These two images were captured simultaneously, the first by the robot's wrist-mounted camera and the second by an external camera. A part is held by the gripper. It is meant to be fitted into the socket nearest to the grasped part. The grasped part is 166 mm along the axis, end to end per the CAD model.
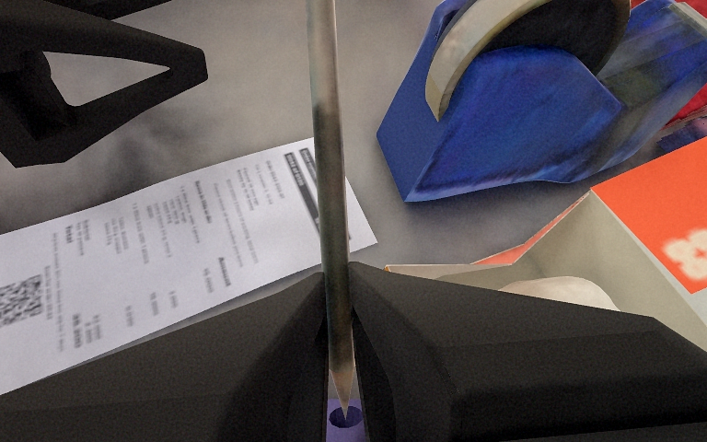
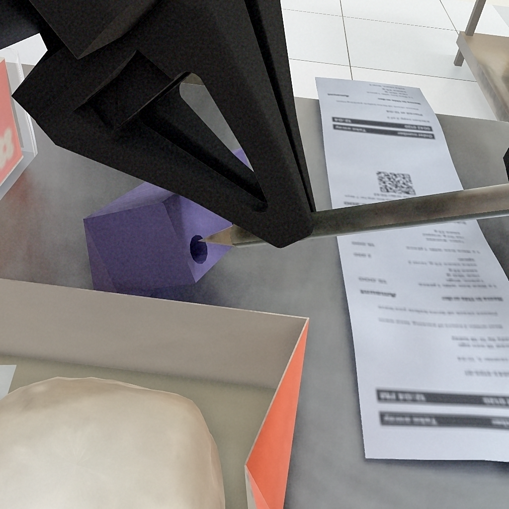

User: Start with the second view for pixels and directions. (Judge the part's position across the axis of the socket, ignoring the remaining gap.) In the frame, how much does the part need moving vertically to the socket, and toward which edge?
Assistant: 3.0 mm, toward the bottom edge
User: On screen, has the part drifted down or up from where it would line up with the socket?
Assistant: Up
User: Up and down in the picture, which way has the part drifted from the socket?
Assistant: Up
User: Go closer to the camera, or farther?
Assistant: Farther.
